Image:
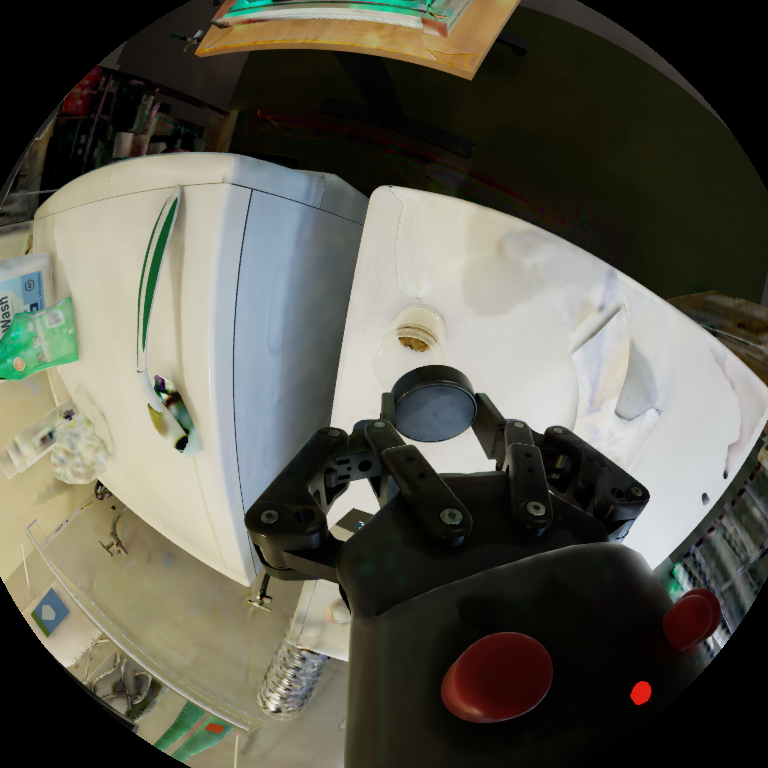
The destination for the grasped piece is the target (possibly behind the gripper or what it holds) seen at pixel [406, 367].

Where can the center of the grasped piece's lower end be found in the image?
(432, 398)
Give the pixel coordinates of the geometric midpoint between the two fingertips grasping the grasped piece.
(432, 405)
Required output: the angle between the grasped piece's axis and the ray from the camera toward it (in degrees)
44 degrees
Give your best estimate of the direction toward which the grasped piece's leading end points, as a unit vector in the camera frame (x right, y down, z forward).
[0.01, -0.65, 0.76]
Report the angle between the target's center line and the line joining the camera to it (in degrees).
22 degrees
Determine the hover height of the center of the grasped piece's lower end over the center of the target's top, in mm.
12.7 mm
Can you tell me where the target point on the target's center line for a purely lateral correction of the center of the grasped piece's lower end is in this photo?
(403, 375)
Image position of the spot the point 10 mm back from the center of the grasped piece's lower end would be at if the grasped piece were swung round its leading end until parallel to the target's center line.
(430, 406)
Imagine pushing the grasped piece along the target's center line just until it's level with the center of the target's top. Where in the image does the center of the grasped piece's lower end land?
(433, 389)
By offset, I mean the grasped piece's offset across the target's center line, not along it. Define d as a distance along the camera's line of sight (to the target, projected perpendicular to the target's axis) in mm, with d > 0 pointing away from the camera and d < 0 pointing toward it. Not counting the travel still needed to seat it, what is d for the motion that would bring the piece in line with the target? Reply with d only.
-10.1
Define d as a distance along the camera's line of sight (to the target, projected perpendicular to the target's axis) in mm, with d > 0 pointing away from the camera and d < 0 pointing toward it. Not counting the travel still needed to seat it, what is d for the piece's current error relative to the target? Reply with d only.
10.1
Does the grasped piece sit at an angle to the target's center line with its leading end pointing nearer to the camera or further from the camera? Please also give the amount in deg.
nearer, 15 degrees
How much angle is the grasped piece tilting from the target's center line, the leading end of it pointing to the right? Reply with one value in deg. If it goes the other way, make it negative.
-14
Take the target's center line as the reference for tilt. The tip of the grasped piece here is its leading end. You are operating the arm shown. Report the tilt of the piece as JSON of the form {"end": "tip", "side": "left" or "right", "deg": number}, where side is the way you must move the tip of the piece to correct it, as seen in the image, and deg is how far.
{"end": "tip", "side": "right", "deg": 14}
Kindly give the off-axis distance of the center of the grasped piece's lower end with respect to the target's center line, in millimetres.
21.7 mm
